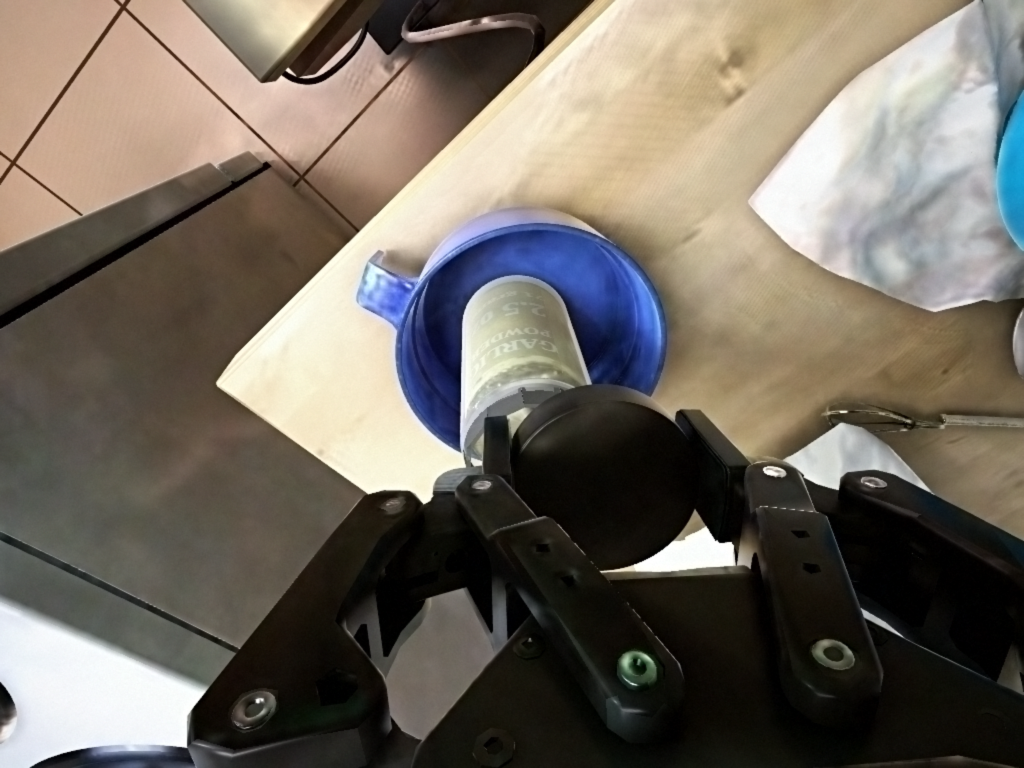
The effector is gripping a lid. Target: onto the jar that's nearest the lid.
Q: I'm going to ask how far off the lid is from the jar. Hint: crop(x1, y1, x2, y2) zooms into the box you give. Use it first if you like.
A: crop(400, 290, 760, 650)
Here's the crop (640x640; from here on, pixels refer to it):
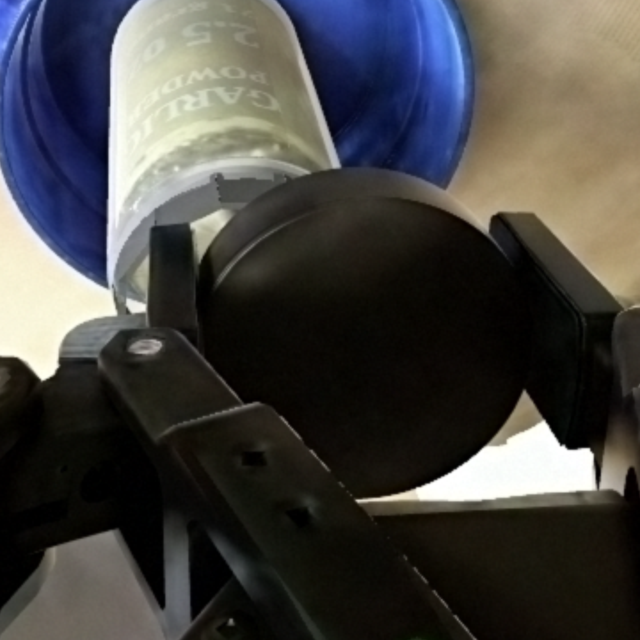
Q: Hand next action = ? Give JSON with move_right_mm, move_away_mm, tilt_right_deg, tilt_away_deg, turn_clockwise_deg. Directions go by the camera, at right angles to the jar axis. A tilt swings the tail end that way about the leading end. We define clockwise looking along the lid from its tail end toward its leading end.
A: {"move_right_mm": -16.6, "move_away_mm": 5.5, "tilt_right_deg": -2, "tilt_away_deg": 11, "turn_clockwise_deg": 0}
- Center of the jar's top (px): [245, 309]
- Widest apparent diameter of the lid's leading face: 323 px
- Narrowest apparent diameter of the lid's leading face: 281 px
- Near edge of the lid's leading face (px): [313, 168]
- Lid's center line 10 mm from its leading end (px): [361, 346]
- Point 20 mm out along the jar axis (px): [259, 387]
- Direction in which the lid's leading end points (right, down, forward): [-0.06, -0.33, 0.94]
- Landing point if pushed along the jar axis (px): [331, 263]
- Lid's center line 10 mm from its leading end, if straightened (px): [361, 357]
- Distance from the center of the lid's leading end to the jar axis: 18 mm
